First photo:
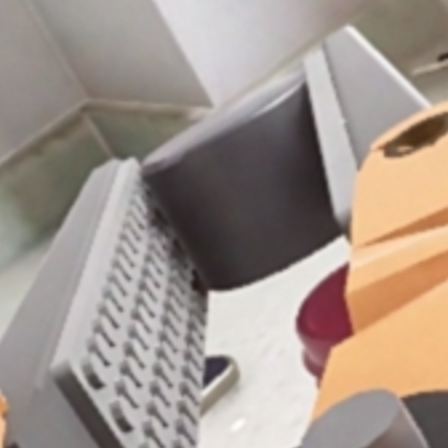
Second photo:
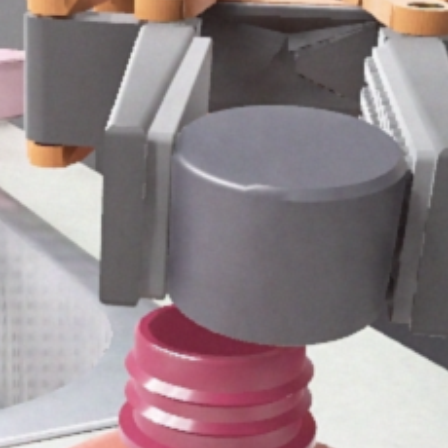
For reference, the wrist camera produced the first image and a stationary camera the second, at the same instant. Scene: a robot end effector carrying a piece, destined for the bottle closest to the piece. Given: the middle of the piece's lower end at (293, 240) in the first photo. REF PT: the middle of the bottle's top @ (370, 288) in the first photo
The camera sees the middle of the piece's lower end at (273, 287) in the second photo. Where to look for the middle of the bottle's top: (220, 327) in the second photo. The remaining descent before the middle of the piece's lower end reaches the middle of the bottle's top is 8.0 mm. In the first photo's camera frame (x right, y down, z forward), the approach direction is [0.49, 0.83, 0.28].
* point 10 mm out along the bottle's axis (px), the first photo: (334, 224)
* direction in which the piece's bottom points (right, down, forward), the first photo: [0.50, 0.86, 0.10]
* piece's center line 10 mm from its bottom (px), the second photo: (280, 212)
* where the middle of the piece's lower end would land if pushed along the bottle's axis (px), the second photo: (270, 349)
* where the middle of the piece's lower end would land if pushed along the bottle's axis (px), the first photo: (320, 289)
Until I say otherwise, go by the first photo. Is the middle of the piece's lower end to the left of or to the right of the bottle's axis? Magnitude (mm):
left, 5.6 mm
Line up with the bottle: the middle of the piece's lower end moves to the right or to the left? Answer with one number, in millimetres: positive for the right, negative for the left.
5.6
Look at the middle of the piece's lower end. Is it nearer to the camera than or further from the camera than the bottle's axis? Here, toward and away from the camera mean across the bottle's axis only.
further
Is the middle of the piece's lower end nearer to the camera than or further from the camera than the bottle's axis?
further
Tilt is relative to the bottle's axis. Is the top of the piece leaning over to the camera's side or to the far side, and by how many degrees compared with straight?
To the far side, 11 degrees.
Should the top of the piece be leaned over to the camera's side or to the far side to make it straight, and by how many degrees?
To the camera's side, 11 degrees.
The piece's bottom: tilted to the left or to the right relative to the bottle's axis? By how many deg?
right, 1°
